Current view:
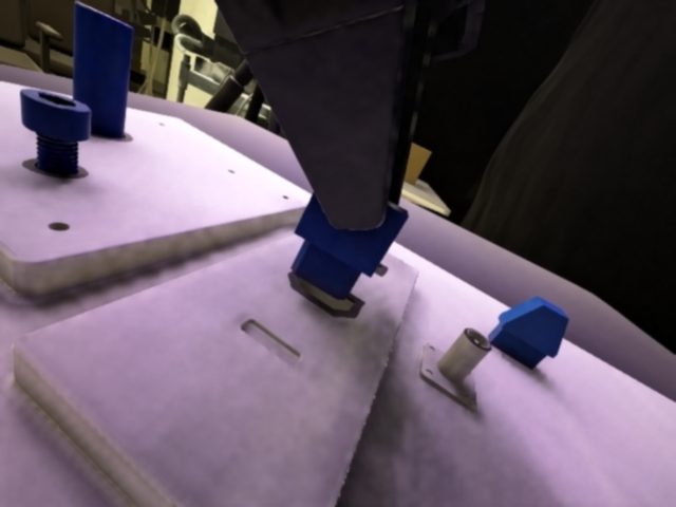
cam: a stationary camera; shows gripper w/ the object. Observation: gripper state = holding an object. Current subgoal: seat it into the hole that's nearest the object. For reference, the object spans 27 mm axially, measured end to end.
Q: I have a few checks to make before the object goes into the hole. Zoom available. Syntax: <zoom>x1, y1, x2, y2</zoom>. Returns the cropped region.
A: <zoom>210, 200, 380, 370</zoom>
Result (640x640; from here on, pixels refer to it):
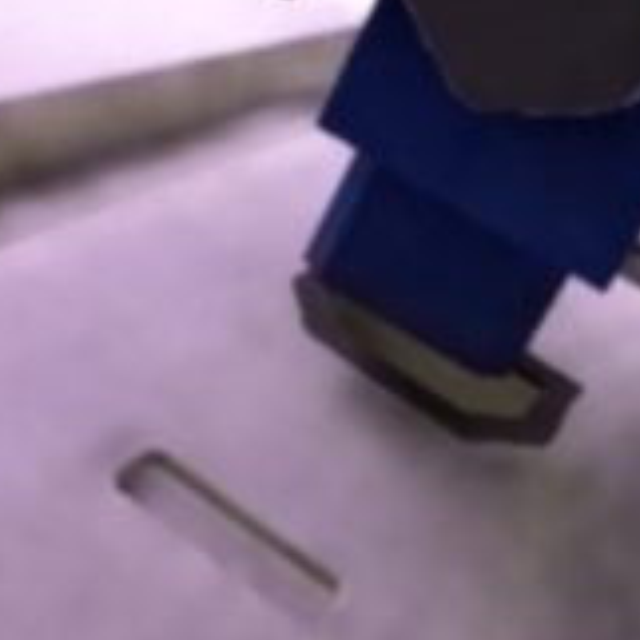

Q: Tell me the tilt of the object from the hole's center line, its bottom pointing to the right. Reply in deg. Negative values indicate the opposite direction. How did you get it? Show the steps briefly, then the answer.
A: Bottom at (412, 308)
10 mm back along its center line: (476, 190)
If it were straight, that would be at (468, 191)
The difference has a component of 6.8 px to the right
At about 14.85 px/mm, that's 6.8 / 14.85 = 0.5 mm
Its tail end leans asin(0.5 / 10) = 3° that way, so its bottom points to the left
Final answer: -3

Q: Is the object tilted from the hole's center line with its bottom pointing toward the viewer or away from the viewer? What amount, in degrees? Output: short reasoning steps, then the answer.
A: If it were straight, the object would be seen about 59° from end-on
It's seen about 64° from end-on
Its tail end leans 64 - 59 = 5° away from the viewer, so its bottom points toward the viewer
Final answer: 5 degrees toward

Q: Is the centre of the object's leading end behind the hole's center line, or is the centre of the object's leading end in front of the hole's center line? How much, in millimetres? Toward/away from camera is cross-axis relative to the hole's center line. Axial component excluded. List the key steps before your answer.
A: Bottom at (412, 308), hole at (431, 346)
Gap along the axis ≈ 6.1 mm
Pushed straight in, it lands at (381, 373)
Its miss has a component of 46.7 px toward the viewer
Scale that way ≈ 7.29 px/mm
Offset = 46.7 / 7.29 = 6.4 mm
Final answer: 6.4 mm in front
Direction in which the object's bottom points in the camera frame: [-0.46, 0.83, 0.33]
